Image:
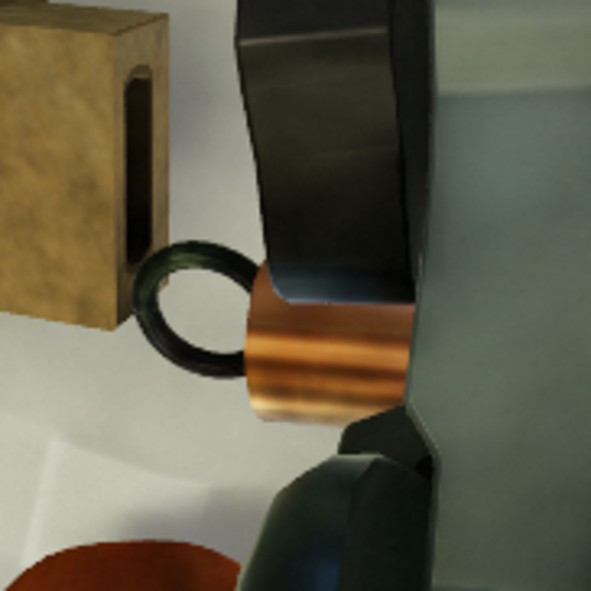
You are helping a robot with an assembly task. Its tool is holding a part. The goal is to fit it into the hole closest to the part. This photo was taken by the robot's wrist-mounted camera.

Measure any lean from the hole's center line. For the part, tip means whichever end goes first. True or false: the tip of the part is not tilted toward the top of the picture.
True
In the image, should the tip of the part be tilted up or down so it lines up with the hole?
up
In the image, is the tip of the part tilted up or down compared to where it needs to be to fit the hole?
down
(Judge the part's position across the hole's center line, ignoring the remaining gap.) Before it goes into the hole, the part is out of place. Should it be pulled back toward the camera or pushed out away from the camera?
Pulled back
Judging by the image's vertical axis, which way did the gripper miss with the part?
Down
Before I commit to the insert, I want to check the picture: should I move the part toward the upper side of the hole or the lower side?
Move it toward the upper side in the picture.
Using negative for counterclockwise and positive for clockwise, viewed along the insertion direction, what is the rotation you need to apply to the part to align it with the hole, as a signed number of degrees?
+15°
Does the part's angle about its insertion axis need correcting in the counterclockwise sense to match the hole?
No.
